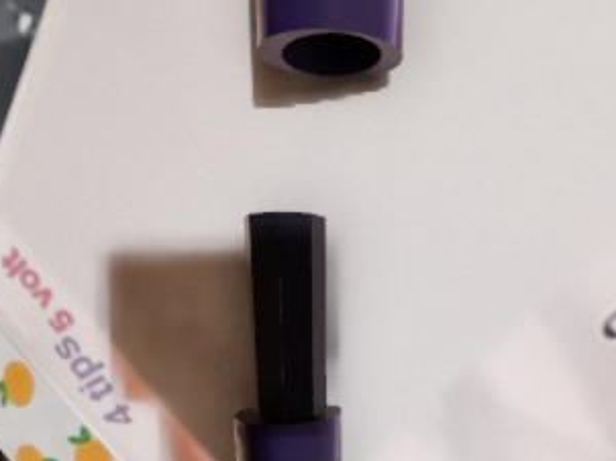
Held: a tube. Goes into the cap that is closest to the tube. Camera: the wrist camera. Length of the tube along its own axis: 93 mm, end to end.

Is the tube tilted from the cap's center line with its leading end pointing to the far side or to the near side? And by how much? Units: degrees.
1.8° to the far side
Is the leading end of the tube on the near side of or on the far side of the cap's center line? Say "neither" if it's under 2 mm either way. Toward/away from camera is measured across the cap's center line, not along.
Far side
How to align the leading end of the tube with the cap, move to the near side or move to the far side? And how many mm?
3.9 mm to the near side
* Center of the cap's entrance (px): (331, 55)
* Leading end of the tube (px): (284, 217)
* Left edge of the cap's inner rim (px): (280, 54)
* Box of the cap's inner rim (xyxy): [281, 31, 381, 75]
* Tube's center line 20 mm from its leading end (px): (287, 339)
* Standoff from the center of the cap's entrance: 20.9 mm
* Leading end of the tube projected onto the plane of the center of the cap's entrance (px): (280, 66)
